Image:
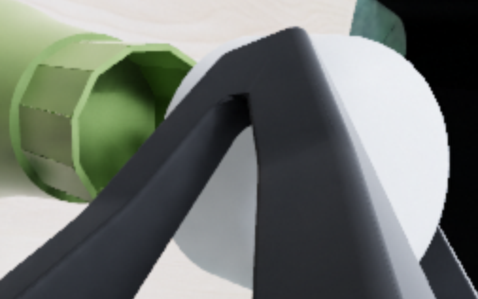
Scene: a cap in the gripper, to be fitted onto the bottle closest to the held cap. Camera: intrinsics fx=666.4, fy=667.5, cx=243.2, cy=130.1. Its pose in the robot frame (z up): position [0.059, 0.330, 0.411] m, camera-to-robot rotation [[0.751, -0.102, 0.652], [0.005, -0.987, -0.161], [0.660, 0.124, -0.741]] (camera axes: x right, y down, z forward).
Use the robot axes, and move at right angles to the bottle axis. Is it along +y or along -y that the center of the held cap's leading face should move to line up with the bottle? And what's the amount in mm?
+y, 1 mm

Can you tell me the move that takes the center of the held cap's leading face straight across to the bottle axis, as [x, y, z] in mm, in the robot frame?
[-2.3, 1.1, 0.0]

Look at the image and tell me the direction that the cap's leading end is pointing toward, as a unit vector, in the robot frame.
[-0.01, -0.02, -1.00]

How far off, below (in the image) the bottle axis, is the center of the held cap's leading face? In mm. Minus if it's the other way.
0

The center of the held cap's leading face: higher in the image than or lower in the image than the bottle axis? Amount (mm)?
0 mm

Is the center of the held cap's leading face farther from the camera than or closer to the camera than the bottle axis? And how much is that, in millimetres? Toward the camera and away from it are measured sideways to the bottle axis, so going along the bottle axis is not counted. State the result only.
farther, 2 mm

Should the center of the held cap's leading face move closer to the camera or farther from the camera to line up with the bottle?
closer
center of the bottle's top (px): (152, 132)
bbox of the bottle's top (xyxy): [71, 43, 220, 220]
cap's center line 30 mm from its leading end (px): (396, 186)
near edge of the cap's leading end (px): (158, 136)
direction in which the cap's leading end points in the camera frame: [-0.67, -0.11, 0.73]
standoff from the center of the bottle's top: 30 mm
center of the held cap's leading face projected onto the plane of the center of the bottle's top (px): (161, 136)
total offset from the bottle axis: 3 mm
